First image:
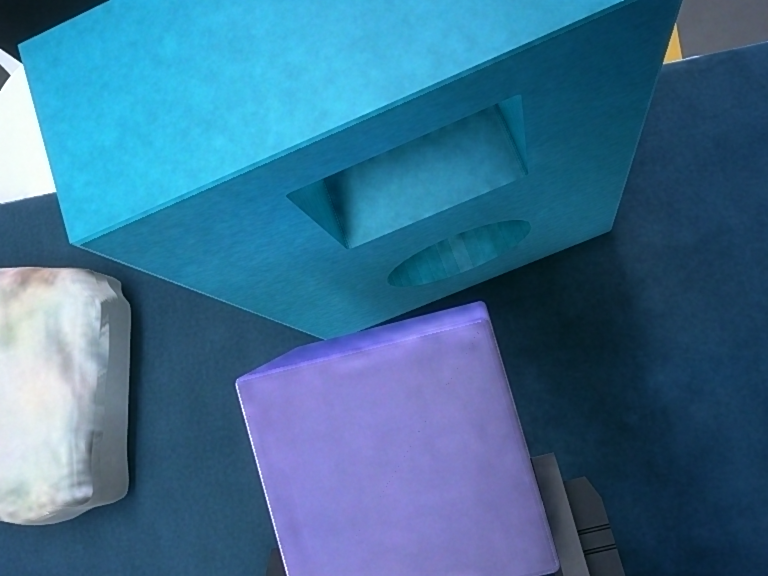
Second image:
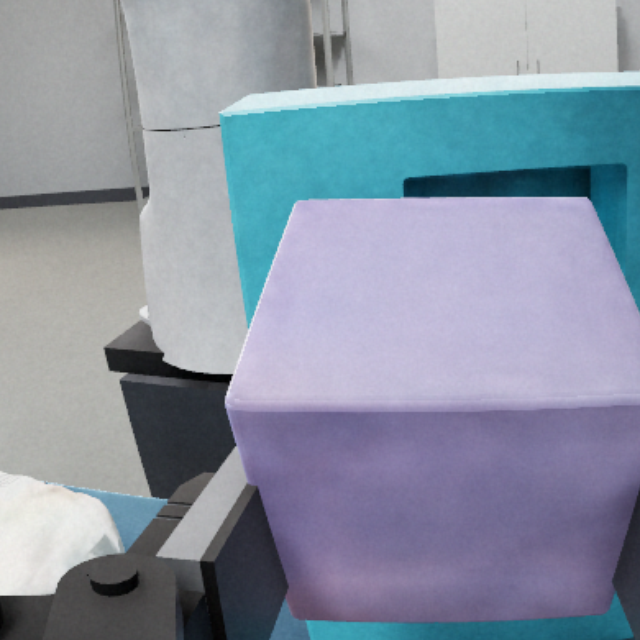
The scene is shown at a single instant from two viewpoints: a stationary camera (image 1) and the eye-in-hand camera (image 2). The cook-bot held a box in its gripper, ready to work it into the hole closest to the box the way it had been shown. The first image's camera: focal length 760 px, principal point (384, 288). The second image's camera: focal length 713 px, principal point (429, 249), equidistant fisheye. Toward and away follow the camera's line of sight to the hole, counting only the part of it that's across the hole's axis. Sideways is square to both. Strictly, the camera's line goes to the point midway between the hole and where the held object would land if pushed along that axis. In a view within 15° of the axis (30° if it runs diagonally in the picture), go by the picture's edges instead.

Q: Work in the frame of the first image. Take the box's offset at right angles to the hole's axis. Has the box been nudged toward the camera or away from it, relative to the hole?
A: Toward it
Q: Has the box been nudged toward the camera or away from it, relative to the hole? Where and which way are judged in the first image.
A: Toward it
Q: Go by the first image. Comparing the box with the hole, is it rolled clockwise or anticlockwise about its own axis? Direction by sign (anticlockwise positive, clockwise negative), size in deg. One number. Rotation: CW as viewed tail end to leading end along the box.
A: -1
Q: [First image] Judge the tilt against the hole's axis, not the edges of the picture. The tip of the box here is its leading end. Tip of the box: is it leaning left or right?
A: Right.
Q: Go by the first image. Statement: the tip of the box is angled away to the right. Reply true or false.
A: true
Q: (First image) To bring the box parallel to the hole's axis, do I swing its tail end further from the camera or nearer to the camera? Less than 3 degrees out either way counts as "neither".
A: nearer
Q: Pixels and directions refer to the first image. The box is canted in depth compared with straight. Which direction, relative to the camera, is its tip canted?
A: Toward the camera
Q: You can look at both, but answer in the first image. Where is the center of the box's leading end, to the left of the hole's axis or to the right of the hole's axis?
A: left
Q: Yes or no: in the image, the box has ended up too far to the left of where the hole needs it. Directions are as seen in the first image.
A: Yes
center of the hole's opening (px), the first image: (420, 183)
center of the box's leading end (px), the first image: (373, 333)
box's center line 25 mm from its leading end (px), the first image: (403, 441)
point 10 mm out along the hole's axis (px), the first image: (435, 221)
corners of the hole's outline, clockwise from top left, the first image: (284, 195), (521, 93), (528, 175), (347, 249)
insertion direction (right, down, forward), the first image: [-0.33, -0.91, 0.24]
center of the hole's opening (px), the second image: (521, 277)
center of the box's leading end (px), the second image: (443, 314)
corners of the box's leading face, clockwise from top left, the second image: (294, 197), (589, 192), (564, 408), (325, 412)
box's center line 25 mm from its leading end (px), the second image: (445, 407)
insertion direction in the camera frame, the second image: [-0.10, -0.30, 0.95]
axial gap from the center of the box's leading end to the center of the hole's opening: 29.9 mm
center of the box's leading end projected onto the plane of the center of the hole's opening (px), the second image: (427, 264)
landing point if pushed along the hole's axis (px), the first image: (330, 213)
